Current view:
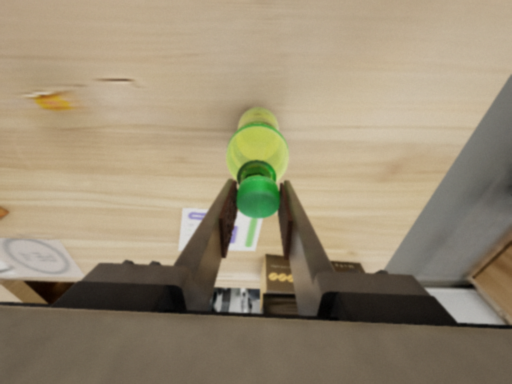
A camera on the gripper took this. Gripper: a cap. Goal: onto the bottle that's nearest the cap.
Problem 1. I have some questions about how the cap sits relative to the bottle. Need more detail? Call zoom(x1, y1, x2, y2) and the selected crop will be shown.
zoom(220, 140, 320, 240)
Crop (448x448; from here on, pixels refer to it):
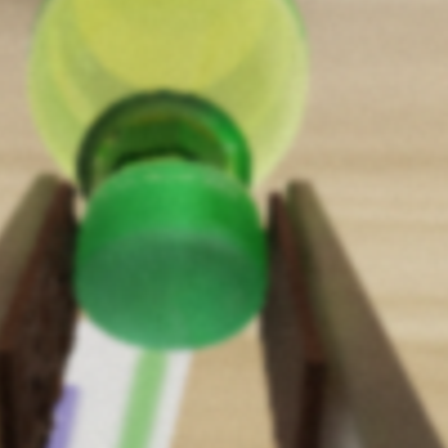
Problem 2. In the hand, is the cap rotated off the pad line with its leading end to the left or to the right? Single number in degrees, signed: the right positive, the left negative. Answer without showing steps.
-0.6
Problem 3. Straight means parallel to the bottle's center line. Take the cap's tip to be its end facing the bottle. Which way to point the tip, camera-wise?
Away from the camera.
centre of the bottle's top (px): (162, 210)
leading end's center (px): (171, 227)
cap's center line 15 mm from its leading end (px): (170, 297)
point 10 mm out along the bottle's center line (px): (161, 242)
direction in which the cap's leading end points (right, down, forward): [0.03, -0.71, 0.70]
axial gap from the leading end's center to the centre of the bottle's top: 5.5 mm
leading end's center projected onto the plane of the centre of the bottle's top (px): (172, 210)
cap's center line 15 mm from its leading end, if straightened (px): (171, 280)
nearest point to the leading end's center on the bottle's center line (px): (161, 227)
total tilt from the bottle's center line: 13.4°
